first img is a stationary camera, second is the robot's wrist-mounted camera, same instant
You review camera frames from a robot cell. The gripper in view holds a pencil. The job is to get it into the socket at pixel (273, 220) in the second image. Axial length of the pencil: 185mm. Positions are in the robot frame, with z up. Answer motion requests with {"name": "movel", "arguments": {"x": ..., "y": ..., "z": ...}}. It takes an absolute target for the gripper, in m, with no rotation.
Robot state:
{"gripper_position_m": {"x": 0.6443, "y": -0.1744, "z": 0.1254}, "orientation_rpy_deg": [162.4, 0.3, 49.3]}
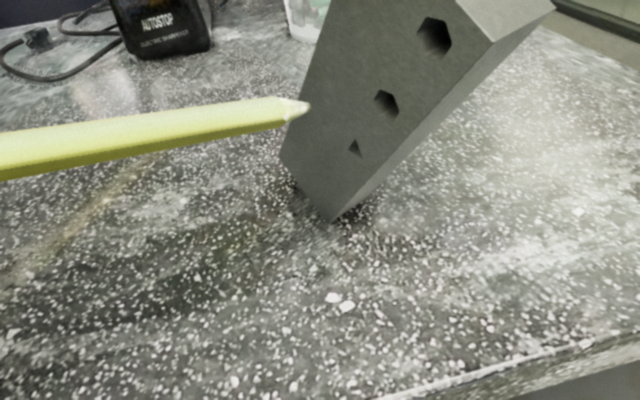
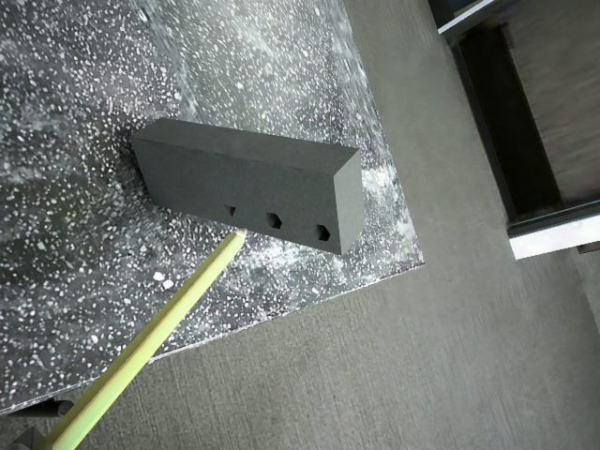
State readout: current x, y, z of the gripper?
{"x": 0.6443, "y": -0.1744, "z": 0.1254}
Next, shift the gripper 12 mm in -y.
{"name": "movel", "arguments": {"x": 0.6443, "y": -0.1864, "z": 0.1254}}
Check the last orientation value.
[162.4, 0.3, 49.3]
